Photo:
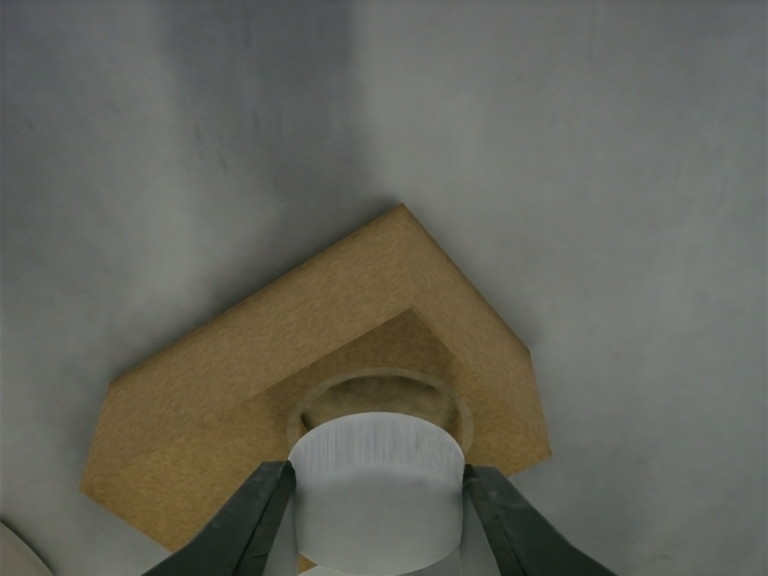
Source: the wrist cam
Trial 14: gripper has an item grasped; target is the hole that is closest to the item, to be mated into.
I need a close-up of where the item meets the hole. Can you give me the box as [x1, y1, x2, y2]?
[230, 276, 530, 576]
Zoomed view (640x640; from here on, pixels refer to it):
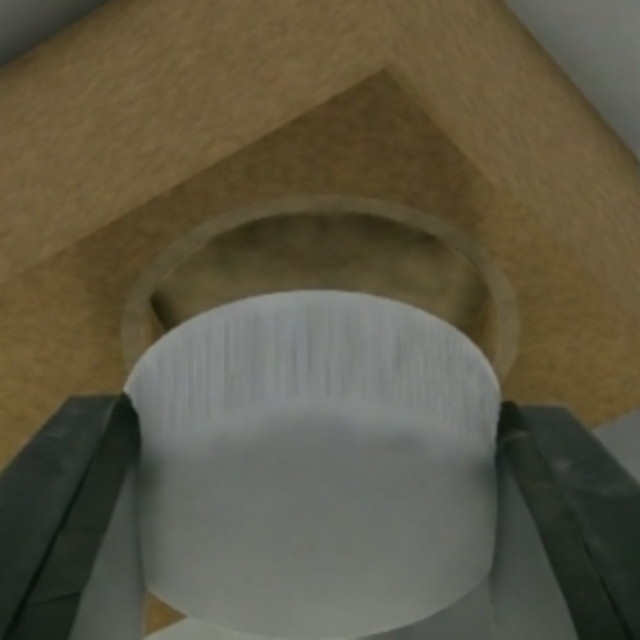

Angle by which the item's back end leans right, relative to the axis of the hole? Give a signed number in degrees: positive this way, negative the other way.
0

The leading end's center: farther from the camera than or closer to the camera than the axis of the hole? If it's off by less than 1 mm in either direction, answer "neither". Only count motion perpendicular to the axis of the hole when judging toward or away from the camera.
closer

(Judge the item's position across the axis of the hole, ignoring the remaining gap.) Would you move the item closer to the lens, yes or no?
No

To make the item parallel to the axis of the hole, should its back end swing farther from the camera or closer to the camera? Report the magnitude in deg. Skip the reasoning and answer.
closer, 4°
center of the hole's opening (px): (321,339)
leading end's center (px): (310,411)
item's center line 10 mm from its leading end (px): (314,527)
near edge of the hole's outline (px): (317,210)
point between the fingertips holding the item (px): (313,384)
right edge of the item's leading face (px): (500,404)
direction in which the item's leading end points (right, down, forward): [-0.03, -0.68, 0.74]
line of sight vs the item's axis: 54°
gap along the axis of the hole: 12.1 mm
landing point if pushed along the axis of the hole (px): (307,291)
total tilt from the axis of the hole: 4°
